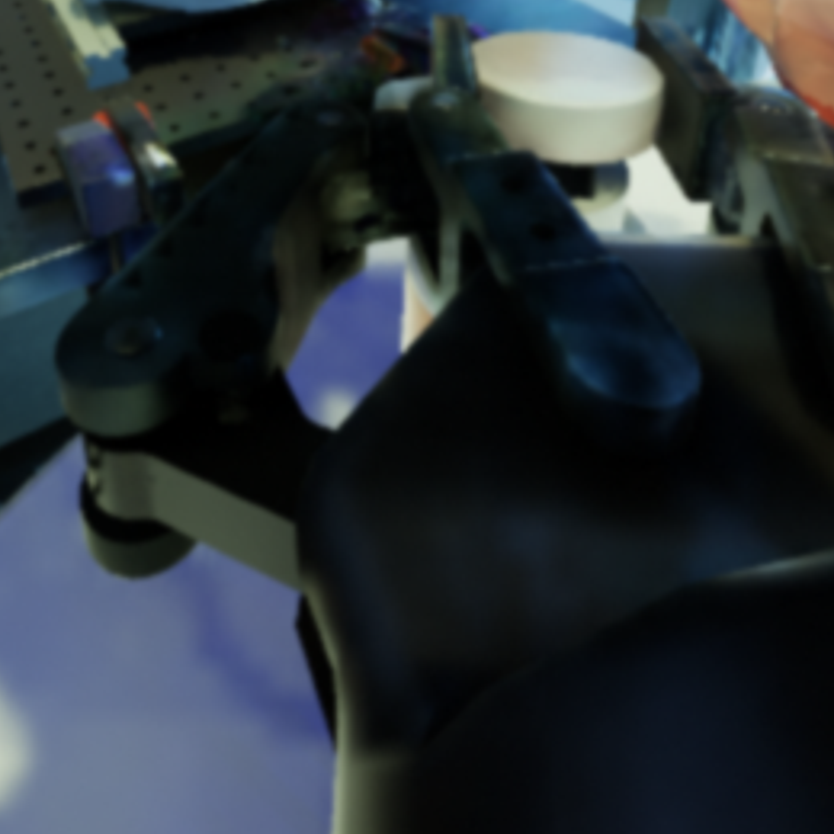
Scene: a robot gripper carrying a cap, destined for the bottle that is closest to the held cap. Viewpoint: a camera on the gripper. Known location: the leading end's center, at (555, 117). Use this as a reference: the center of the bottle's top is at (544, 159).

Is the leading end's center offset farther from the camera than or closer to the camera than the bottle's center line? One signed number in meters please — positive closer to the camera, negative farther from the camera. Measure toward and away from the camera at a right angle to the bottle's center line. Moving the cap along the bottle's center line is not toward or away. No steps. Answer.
0.0001
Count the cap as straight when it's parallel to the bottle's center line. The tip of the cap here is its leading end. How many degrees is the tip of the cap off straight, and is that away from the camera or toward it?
7°, toward the camera
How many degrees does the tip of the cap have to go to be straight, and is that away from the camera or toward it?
7°, away from the camera
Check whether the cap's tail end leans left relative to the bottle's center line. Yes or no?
yes
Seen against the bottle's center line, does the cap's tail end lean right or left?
left
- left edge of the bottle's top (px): (463, 143)
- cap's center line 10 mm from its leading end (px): (559, 72)
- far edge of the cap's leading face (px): (560, 81)
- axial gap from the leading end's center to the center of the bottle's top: 0.0110 m
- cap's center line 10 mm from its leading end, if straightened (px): (561, 75)
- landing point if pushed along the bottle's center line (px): (549, 160)
